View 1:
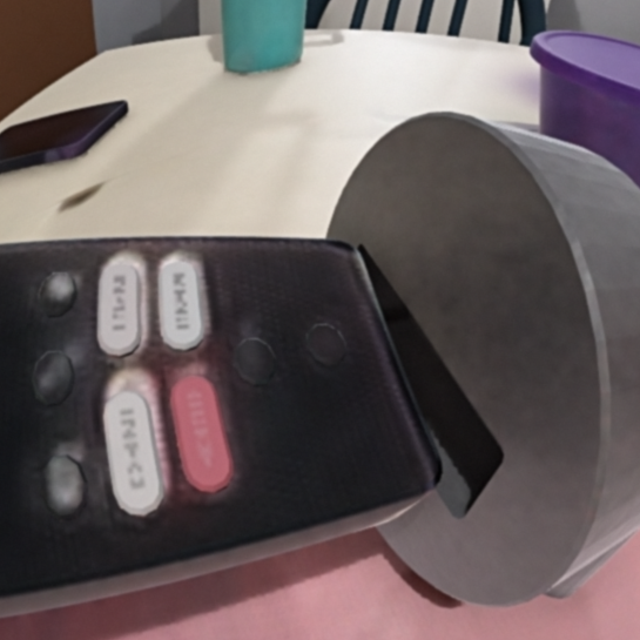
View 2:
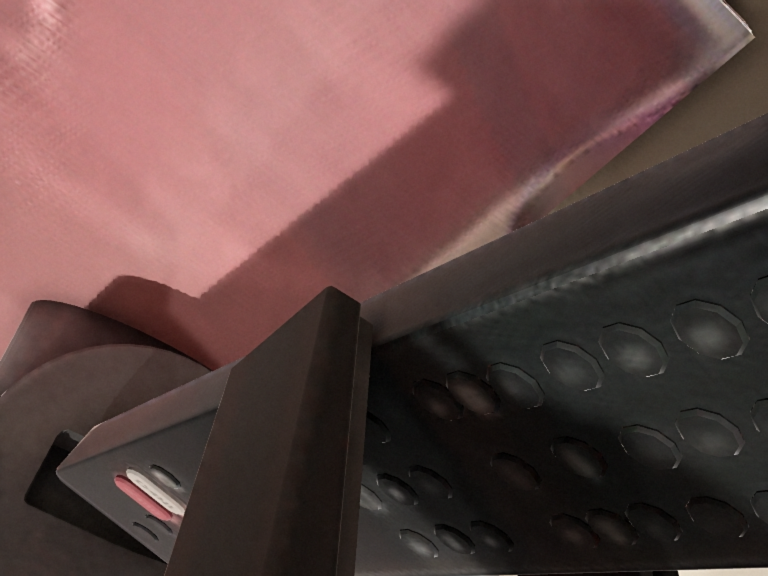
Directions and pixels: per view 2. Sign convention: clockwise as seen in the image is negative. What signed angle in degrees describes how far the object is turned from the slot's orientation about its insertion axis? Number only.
-13.2

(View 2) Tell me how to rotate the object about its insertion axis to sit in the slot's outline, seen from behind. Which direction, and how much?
Counterclockwise, 13.2 degrees

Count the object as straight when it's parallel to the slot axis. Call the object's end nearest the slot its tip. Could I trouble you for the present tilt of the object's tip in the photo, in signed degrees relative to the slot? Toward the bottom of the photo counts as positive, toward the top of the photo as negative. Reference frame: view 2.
-2.4°

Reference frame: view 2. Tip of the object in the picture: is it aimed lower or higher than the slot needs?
higher

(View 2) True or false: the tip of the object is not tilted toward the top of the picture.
False
